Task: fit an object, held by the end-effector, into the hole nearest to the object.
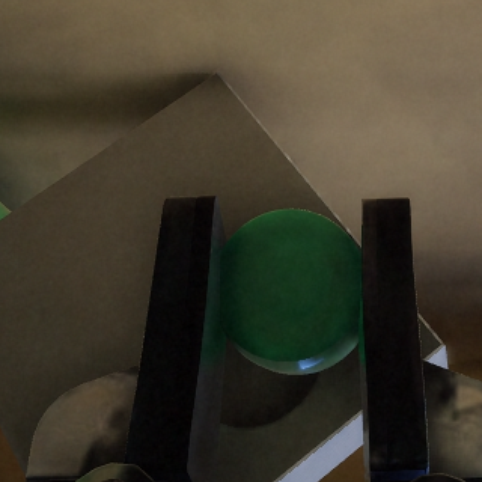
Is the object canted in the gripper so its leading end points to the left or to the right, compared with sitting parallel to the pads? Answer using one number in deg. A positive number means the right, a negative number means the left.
+2.8

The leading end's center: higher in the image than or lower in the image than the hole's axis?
higher

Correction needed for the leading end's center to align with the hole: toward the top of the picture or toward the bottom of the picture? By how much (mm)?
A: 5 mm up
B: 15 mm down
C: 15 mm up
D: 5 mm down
D

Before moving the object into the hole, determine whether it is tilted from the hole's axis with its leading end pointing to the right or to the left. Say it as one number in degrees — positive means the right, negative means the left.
-4.5

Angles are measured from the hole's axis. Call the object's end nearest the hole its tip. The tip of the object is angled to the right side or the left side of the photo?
It is angled to the left side.

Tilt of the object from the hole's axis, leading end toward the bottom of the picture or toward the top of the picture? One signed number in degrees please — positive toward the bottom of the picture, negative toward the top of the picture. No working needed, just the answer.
-7.3

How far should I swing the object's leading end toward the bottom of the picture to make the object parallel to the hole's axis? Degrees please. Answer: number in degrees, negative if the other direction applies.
+7.3

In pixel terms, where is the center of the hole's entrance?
[251, 352]

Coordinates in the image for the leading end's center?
[297, 299]

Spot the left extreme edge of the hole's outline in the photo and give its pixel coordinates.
[181, 354]

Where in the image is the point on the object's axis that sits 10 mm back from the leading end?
[291, 287]

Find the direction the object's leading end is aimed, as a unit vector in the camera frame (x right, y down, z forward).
[0.02, 0.35, 0.94]

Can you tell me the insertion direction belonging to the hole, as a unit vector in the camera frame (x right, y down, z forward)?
[0.10, 0.47, 0.88]

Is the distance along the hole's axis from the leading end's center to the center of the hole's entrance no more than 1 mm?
no

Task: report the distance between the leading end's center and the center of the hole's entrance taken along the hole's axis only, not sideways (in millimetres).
12

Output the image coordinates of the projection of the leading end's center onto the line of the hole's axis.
[235, 334]

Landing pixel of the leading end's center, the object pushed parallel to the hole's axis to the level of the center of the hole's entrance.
[309, 319]
